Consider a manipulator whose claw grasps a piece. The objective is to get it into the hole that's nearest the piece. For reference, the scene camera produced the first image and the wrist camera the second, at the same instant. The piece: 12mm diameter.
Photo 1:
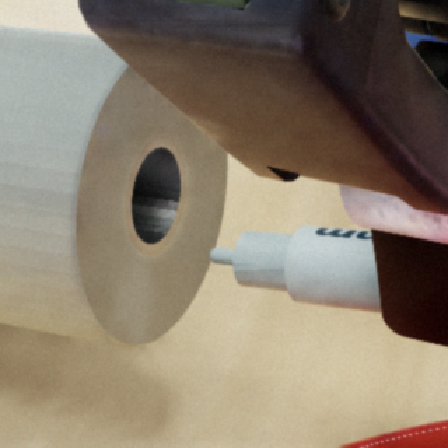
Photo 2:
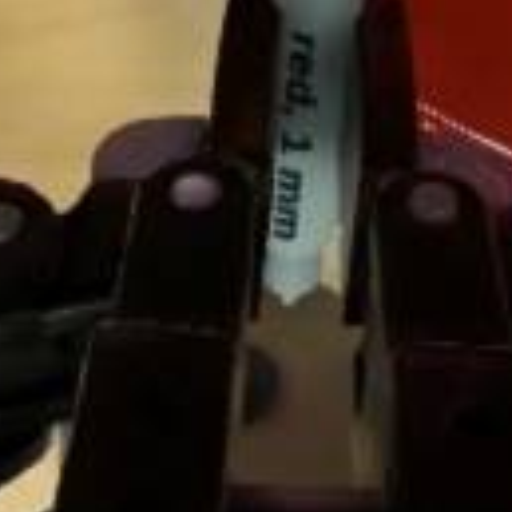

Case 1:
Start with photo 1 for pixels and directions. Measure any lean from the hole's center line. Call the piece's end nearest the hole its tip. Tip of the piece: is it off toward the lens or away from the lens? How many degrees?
Away from the lens, 4°
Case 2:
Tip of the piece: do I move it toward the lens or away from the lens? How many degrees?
Toward the lens, 4°
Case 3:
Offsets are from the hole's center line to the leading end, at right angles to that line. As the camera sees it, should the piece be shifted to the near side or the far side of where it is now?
the far side
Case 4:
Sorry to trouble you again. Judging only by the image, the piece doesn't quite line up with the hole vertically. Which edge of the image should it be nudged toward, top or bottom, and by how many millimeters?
Top, 8.0 mm
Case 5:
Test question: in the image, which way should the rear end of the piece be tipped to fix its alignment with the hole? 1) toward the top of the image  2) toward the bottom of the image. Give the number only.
2
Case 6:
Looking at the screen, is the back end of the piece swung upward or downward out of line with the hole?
upward
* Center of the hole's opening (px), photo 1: (156, 195)
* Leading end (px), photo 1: (210, 254)
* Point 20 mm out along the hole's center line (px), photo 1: (267, 212)
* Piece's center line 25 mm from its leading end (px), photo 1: (352, 269)
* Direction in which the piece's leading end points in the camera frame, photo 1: [-0.84, -0.07, 0.54]
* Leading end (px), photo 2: (287, 301)
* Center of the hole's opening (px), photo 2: (228, 383)
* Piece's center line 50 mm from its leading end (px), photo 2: (313, 40)
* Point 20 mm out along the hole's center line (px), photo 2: (232, 284)
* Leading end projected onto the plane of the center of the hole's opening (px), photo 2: (283, 365)
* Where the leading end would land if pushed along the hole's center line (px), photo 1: (138, 243)
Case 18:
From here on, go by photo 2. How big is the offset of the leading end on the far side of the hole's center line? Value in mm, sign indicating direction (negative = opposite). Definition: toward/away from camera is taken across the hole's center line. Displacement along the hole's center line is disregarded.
3.5
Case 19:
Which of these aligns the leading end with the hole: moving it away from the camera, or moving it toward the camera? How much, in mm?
Toward, 3.5 mm
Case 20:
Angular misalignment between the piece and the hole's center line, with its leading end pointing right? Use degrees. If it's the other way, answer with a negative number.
-1
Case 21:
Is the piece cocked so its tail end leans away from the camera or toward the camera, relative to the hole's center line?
Toward
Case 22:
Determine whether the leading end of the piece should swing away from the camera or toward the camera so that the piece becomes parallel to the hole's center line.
Toward
